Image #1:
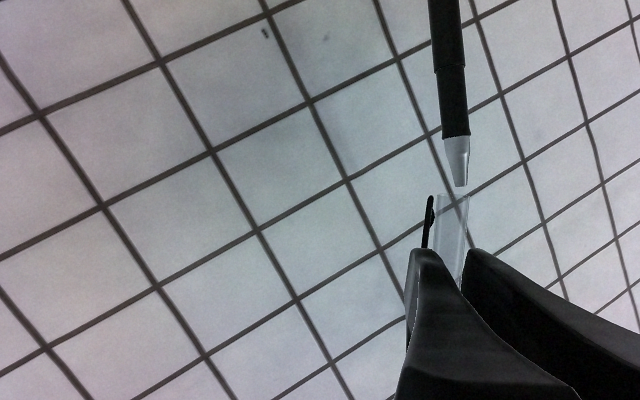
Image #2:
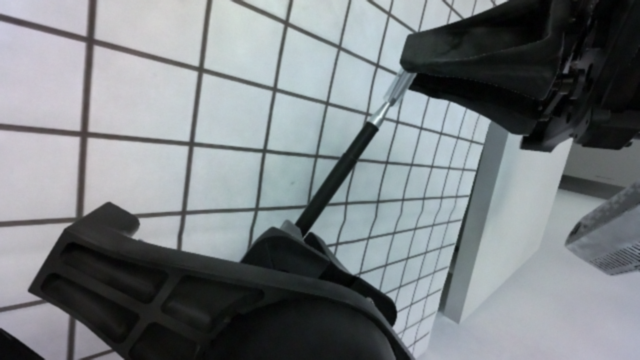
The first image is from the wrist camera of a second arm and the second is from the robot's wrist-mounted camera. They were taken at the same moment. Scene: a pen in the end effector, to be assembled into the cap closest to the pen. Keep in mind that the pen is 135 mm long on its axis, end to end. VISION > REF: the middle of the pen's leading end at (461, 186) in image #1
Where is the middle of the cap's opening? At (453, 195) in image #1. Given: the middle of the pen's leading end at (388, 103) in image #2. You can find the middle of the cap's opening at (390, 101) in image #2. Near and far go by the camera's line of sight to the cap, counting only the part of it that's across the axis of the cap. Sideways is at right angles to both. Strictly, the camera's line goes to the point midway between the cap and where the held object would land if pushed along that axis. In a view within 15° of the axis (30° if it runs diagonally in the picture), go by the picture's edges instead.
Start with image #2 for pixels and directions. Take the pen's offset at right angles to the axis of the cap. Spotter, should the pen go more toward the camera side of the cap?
No

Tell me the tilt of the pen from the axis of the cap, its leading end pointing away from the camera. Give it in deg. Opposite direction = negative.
-10.6

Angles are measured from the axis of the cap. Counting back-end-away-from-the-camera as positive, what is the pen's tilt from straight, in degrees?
10.6 degrees

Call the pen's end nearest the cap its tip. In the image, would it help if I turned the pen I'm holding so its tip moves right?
No

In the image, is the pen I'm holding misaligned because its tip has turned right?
Yes
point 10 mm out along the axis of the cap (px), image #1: (456, 163)
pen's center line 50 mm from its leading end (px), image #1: (445, 27)
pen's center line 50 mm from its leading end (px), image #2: (336, 176)
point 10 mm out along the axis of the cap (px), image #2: (382, 115)
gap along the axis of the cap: 3 mm
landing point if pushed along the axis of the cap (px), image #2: (390, 99)
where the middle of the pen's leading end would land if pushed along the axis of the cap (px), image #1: (460, 195)
